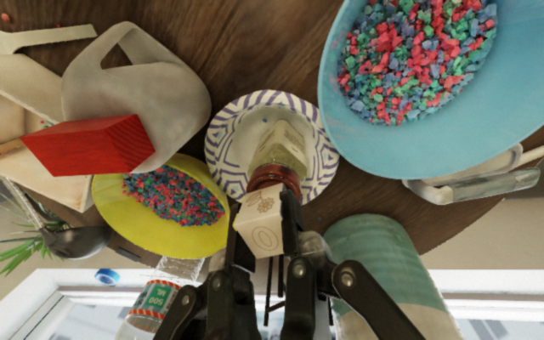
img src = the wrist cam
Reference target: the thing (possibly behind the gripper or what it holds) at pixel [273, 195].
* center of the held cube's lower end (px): [271, 204]
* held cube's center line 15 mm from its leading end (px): [269, 220]
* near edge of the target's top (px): [276, 172]
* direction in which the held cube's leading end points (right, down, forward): [0.11, -0.49, 0.87]
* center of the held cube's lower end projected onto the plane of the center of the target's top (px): [274, 188]
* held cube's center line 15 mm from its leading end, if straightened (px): [269, 221]

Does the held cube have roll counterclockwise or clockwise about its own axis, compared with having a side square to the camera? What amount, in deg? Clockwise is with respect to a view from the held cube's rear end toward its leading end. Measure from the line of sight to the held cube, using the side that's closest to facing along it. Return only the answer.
31.1 degrees counterclockwise

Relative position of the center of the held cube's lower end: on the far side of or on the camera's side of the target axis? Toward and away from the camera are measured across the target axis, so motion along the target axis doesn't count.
camera's side

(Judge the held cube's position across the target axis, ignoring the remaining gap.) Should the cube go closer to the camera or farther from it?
Farther

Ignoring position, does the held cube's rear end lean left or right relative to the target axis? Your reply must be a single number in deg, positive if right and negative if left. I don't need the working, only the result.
-0.9
